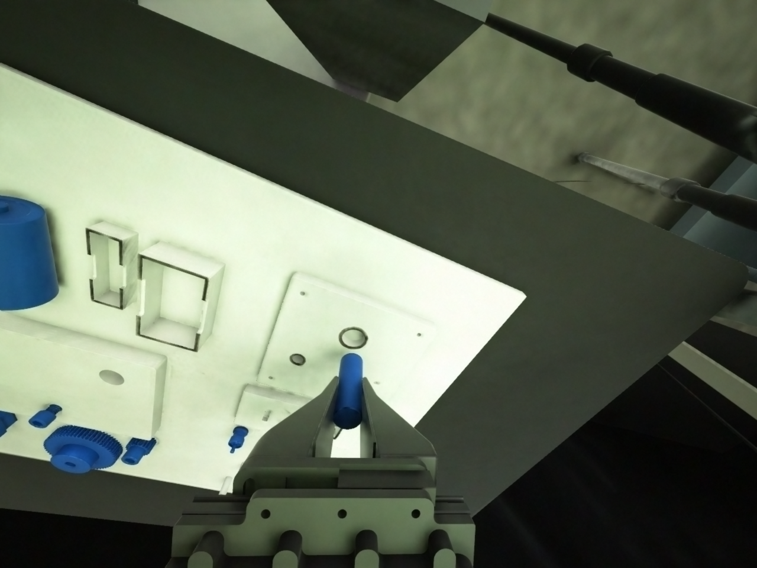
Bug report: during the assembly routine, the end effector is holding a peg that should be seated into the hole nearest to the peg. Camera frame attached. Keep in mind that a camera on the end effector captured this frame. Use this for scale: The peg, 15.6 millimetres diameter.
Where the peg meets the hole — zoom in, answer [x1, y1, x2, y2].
[280, 310, 430, 460]
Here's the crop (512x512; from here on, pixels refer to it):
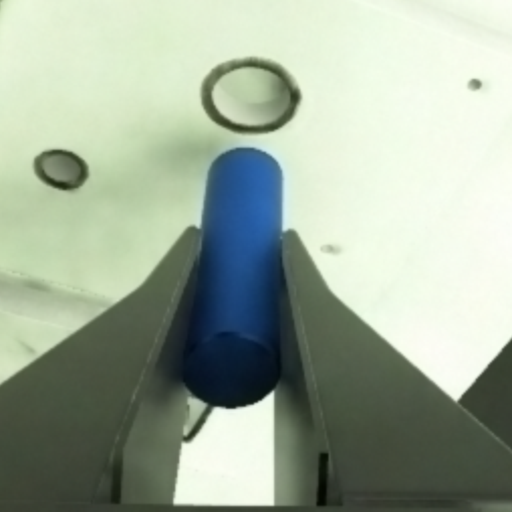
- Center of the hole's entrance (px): (251, 98)
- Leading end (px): (245, 178)
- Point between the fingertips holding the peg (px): (244, 261)
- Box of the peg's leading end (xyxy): [207, 145, 283, 209]
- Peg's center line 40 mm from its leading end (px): (234, 327)
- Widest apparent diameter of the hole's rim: 78 px
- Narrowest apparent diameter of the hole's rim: 59 px
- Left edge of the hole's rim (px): (211, 95)
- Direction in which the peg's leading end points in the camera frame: [-0.05, -0.35, 0.94]
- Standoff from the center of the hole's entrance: 19 mm
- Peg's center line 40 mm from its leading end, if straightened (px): (229, 357)
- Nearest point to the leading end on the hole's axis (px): (245, 161)
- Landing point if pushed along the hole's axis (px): (250, 114)
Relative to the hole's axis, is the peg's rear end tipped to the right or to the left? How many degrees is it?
0 deg
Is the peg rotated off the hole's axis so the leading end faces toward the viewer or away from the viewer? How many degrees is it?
Away, 10 deg
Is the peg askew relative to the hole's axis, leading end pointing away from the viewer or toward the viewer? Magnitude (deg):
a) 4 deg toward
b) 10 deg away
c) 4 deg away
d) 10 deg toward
b
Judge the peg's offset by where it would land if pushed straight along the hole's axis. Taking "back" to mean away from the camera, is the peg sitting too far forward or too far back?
too far back
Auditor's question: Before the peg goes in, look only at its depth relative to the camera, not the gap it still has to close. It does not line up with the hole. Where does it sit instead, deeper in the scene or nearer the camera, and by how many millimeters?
Deeper in the scene, 5 mm
